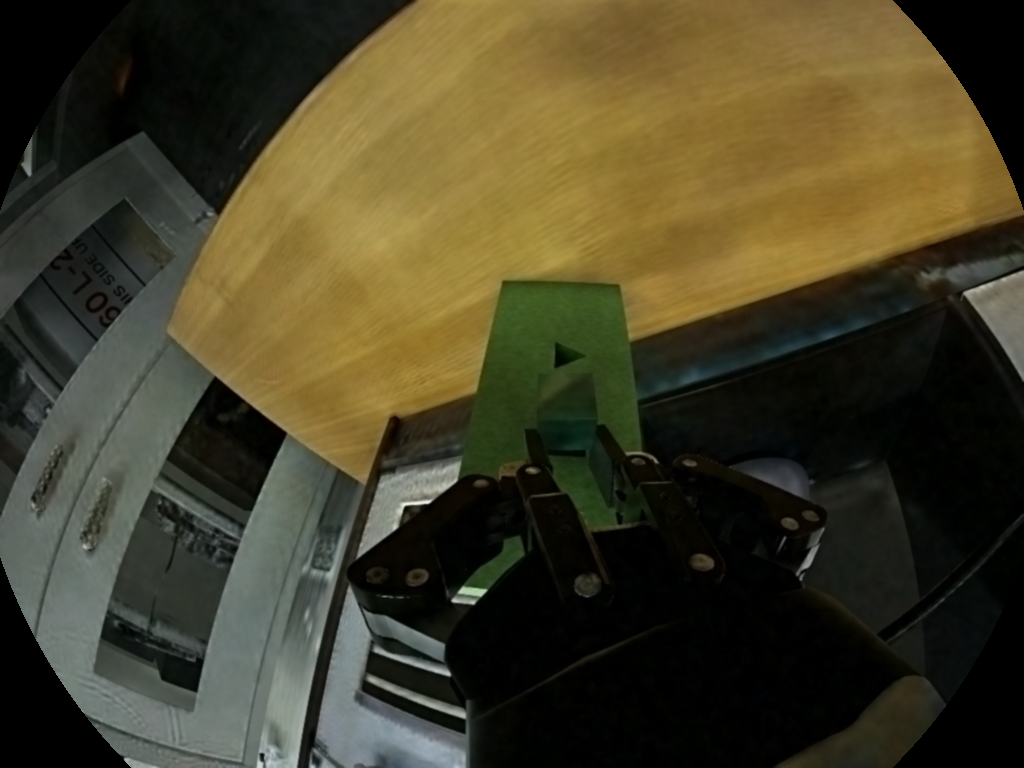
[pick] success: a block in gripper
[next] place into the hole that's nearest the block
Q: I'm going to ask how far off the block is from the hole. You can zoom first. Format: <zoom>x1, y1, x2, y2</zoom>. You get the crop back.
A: <zoom>490, 380, 630, 520</zoom>
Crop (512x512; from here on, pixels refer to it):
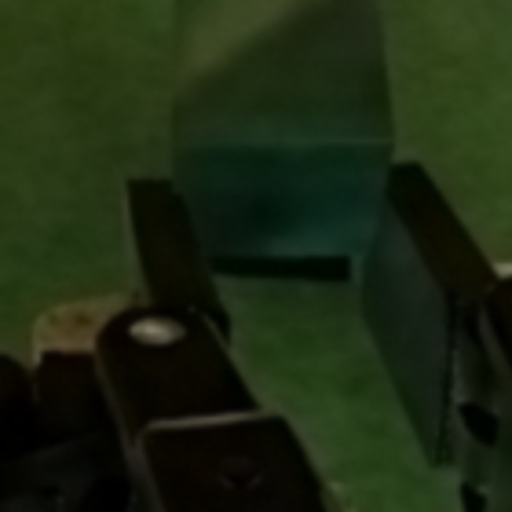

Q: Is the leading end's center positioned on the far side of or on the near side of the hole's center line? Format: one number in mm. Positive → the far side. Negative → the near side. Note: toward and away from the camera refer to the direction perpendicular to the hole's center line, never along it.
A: -8.6

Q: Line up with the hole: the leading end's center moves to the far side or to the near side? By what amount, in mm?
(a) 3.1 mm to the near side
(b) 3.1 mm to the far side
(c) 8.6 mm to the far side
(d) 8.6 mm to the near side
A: c

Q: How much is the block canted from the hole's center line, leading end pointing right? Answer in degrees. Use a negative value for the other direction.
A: 0

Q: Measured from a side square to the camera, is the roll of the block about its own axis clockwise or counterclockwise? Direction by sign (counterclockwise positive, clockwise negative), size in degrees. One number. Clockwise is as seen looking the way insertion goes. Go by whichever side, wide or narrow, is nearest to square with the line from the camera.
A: 6

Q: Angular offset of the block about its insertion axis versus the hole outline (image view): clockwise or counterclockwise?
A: counterclockwise

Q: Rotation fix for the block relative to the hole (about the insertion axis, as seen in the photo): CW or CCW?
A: CW

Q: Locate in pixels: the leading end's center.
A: (270, 175)

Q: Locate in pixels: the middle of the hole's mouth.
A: (265, 194)

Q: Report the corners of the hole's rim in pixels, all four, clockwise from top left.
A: (178, 113), (359, 121), (360, 282), (163, 272)

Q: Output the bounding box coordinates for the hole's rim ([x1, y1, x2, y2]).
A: [163, 113, 360, 282]

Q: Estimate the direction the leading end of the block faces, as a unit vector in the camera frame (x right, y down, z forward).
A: [0.07, 0.65, 0.76]

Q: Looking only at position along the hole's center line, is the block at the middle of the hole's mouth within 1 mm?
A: No

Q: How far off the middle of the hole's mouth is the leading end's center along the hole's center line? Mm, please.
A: 18.4 mm

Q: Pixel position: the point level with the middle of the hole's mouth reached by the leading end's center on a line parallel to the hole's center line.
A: (264, 245)

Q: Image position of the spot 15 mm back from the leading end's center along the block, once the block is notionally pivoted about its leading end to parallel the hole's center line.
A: (276, 107)

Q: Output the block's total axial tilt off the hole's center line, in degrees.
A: 1
